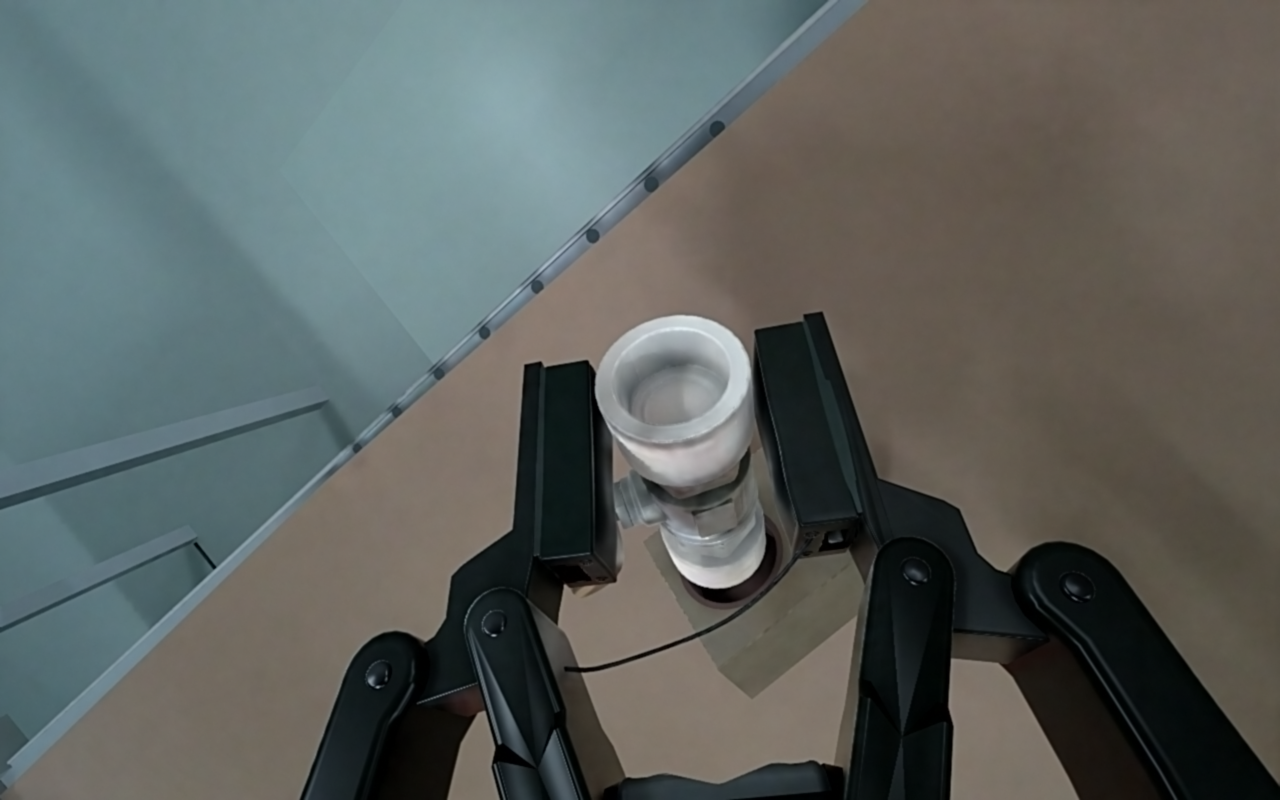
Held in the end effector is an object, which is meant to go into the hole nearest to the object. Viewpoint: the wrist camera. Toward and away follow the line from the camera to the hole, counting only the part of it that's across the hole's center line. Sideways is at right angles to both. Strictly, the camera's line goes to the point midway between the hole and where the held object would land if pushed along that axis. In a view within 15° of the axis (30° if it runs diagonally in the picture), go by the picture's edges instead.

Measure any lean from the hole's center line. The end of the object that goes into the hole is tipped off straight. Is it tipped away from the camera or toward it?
away
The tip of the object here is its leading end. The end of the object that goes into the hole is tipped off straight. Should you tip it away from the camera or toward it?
toward
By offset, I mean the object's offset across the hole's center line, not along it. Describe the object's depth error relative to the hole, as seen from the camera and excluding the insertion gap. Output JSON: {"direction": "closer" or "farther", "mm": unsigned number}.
{"direction": "closer", "mm": 0.7}
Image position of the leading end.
(716, 540)
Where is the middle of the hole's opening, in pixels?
(729, 555)
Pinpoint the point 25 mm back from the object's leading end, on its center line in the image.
(708, 512)
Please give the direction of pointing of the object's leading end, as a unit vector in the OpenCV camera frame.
[0.20, 0.55, 0.81]
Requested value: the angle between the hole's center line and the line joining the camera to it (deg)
34.6
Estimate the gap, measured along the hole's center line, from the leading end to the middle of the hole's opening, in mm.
12.4
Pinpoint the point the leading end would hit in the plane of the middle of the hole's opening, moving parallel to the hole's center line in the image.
(730, 556)
